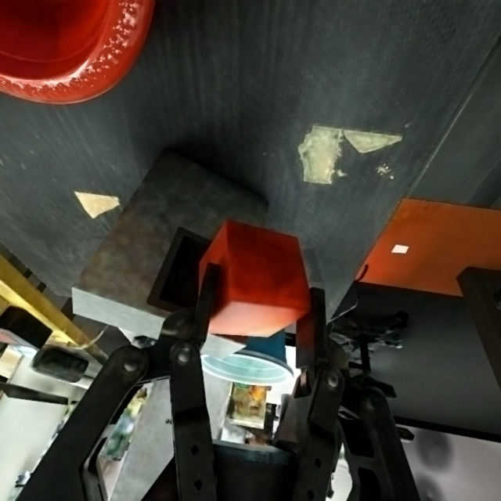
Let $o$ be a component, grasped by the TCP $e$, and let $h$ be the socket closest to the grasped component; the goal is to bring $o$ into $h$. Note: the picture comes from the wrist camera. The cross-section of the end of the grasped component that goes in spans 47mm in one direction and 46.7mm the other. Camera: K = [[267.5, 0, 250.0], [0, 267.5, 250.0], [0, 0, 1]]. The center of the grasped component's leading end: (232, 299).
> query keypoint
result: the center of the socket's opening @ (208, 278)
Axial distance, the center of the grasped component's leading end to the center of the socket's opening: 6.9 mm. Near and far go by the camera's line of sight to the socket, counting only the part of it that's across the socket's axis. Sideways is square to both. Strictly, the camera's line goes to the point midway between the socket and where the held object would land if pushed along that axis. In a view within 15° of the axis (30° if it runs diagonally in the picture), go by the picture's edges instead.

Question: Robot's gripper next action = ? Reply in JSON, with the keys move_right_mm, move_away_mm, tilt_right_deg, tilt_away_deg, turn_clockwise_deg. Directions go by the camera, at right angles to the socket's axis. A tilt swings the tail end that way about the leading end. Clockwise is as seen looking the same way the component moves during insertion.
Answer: {"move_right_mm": -21.2, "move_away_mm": 2.9, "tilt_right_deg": 1, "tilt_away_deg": 0, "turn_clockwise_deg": 14}
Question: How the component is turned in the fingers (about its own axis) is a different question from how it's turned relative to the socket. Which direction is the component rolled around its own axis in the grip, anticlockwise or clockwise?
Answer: anticlockwise
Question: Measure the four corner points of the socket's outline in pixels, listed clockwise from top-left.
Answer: (184, 235), (247, 263), (235, 326), (157, 298)
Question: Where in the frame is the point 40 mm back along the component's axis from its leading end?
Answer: (263, 270)
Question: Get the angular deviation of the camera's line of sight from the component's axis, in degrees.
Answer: 34°
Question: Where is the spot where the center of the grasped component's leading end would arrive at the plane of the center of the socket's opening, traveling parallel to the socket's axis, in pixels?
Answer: (228, 303)
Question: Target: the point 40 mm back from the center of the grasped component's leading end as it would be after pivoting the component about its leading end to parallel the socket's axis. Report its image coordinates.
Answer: (264, 271)
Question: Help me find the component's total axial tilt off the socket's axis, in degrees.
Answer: 1°
